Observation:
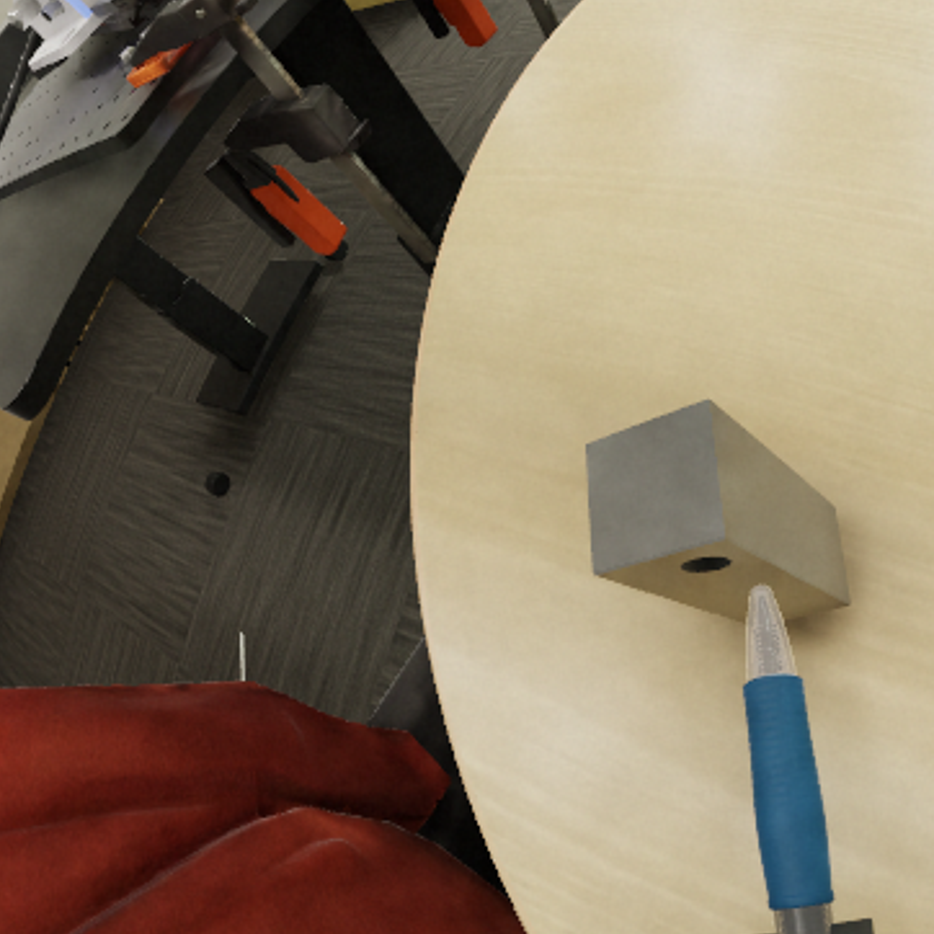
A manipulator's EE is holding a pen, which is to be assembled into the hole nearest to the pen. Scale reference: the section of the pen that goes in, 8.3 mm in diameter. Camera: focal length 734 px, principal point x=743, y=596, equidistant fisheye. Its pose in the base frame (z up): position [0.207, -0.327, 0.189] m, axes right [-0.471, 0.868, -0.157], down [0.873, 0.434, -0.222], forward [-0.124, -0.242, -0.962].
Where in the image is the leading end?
x=760, y=588
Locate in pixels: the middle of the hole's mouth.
x=706, y=564
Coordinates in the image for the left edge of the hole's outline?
x=680, y=567
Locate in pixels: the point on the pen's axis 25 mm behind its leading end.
x=778, y=718
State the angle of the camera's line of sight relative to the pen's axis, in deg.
66
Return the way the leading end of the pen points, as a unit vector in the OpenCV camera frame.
[-0.12, -0.91, 0.40]
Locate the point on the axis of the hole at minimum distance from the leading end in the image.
x=708, y=590
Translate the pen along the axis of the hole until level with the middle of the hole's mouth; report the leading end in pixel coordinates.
x=757, y=563
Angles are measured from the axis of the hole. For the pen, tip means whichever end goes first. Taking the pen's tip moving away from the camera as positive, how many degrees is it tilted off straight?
10°
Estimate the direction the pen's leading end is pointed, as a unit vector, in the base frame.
[-0.79, -0.60, -0.17]
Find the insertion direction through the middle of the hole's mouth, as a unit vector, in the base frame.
[-0.81, -0.58, 0.00]
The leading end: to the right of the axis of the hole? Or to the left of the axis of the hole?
Right
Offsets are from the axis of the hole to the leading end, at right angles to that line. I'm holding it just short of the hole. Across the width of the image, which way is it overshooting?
To the right.
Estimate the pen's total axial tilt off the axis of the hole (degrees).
10
